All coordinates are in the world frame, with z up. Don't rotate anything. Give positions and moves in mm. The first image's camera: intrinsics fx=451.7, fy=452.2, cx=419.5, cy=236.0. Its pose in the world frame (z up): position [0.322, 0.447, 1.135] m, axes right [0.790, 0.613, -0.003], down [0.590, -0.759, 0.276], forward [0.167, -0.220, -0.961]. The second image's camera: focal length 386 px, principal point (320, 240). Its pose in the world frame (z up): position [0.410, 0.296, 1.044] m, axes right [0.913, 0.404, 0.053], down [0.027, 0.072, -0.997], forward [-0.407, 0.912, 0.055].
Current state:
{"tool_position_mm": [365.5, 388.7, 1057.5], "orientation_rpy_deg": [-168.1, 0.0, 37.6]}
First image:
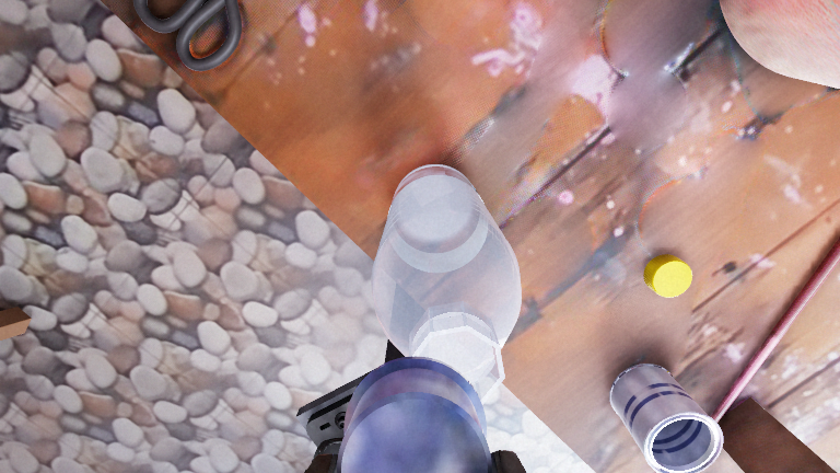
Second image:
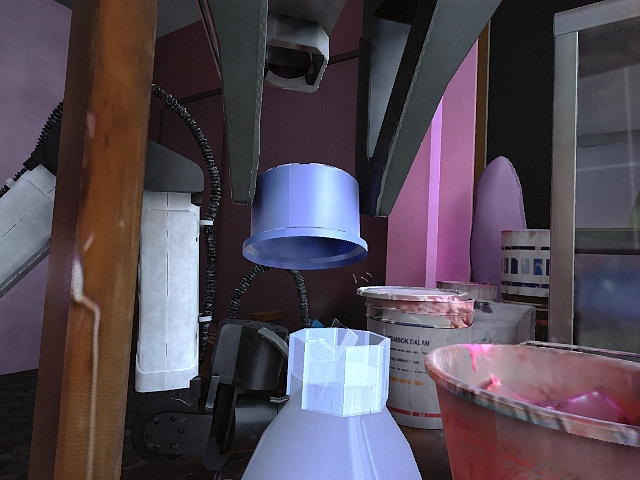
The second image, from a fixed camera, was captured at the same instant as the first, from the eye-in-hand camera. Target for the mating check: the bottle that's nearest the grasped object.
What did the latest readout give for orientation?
[-168.1, 0.0, 37.6]
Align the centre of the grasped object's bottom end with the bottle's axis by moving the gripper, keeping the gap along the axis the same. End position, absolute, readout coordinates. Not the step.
[373.7, 396.8, 1057.5]
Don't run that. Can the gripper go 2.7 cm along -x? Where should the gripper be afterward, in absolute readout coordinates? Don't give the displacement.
[338.5, 388.7, 1057.5]
